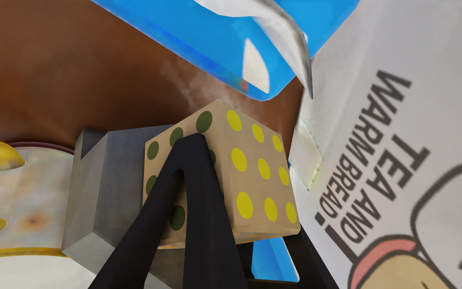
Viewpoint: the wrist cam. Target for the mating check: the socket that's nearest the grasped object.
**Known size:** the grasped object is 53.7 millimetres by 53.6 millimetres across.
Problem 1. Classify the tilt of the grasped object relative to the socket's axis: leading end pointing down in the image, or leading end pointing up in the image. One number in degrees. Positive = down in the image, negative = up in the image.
-7

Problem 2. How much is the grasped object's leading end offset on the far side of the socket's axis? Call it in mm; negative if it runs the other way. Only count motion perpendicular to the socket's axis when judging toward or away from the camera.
-17

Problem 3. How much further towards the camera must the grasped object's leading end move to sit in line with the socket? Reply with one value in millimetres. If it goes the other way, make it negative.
-17

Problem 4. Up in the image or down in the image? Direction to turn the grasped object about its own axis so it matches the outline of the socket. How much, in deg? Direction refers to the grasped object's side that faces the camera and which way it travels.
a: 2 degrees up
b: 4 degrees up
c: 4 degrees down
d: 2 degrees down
b

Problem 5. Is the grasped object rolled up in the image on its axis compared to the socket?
no

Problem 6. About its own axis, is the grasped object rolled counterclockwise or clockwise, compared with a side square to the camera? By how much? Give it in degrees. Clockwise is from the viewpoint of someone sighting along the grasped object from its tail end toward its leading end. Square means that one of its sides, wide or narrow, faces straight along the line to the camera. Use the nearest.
clockwise, 22 degrees

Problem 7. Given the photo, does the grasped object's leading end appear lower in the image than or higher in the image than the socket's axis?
lower

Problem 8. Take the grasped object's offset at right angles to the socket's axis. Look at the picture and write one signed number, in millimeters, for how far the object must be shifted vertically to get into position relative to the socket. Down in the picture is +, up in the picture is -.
-3 mm

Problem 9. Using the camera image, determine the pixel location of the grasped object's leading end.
x=183, y=197

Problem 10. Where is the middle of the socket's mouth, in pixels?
x=179, y=193

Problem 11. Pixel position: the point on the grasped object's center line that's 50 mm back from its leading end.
x=257, y=171

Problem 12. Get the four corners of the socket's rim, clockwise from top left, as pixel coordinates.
x=143, y=145, x=207, y=167, x=214, y=240, x=138, y=232

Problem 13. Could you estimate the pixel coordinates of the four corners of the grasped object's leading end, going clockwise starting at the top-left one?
x=144, y=142, x=213, y=163, x=219, y=246, x=138, y=249

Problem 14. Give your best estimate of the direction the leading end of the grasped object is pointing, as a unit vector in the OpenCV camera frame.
[-0.76, 0.35, 0.55]

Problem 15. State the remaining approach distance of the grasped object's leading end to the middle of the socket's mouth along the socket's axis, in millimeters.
19 mm

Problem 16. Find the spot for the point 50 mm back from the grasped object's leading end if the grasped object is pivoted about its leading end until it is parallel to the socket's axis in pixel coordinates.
x=252, y=159

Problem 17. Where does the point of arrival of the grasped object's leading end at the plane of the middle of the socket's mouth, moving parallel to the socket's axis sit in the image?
x=163, y=208

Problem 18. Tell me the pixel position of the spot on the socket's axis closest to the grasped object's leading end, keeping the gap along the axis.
x=199, y=182
